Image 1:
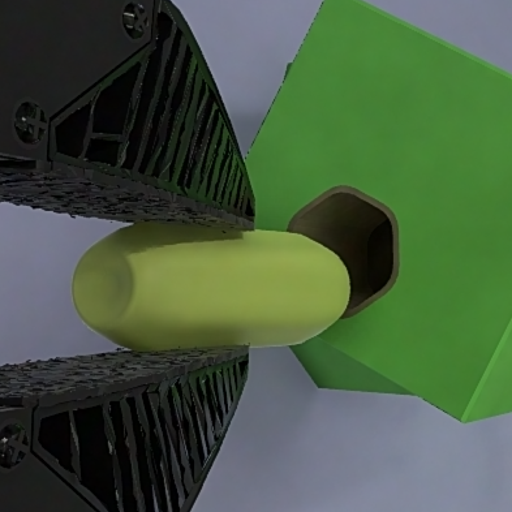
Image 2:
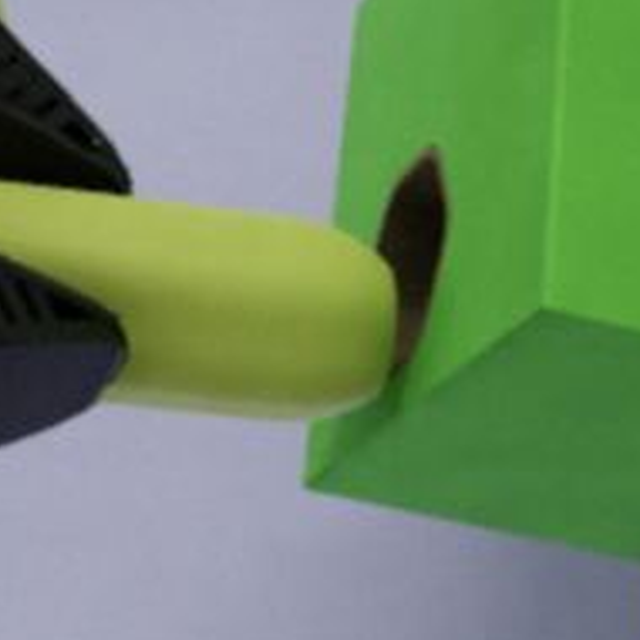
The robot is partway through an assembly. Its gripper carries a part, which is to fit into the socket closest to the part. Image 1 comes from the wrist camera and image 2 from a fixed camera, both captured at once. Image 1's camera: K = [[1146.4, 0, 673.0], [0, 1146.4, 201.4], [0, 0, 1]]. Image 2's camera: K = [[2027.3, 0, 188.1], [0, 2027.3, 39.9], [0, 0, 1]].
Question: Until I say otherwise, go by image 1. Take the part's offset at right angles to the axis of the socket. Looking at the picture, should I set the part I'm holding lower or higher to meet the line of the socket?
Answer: higher
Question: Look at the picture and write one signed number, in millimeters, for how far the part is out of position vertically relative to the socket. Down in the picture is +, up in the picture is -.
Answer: +7.5 mm
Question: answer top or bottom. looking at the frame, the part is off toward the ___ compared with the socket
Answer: bottom
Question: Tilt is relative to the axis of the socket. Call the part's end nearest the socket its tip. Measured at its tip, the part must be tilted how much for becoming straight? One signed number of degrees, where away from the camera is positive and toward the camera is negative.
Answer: +8°
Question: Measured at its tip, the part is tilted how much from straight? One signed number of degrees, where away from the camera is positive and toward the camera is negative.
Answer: -8°
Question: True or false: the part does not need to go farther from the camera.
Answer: True
